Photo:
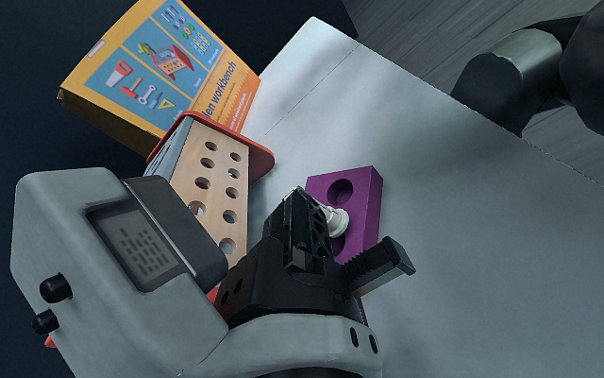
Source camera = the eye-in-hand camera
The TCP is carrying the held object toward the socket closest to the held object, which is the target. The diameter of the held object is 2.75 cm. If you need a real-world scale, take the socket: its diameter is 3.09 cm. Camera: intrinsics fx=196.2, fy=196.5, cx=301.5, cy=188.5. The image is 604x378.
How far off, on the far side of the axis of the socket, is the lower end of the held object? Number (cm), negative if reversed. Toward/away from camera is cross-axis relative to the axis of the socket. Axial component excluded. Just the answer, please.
-0.2
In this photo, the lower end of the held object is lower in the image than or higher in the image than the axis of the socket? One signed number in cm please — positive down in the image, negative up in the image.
-1.7
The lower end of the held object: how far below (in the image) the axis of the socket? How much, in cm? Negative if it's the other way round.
-1.7
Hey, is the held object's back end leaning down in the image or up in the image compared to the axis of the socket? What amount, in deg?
1 deg up
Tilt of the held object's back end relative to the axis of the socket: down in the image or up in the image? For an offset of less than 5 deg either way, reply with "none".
none
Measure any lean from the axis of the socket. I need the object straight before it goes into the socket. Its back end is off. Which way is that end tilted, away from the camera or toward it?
Away from the camera.
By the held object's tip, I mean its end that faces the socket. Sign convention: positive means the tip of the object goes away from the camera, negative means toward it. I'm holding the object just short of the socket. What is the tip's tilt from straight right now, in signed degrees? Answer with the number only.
-16
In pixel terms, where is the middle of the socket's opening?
(330, 241)
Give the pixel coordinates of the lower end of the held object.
(338, 224)
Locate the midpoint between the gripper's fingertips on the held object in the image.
(293, 194)
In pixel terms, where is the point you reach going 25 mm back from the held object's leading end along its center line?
(318, 212)
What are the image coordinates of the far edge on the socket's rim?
(319, 234)
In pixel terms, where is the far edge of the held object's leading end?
(330, 220)
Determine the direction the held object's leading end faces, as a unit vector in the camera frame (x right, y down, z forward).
[0.76, 0.50, 0.41]
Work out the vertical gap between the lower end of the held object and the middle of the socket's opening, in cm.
0.3
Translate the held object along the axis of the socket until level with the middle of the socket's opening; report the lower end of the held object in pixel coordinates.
(340, 225)
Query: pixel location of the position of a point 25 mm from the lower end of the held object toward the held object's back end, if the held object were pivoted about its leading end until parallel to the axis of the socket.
(323, 215)
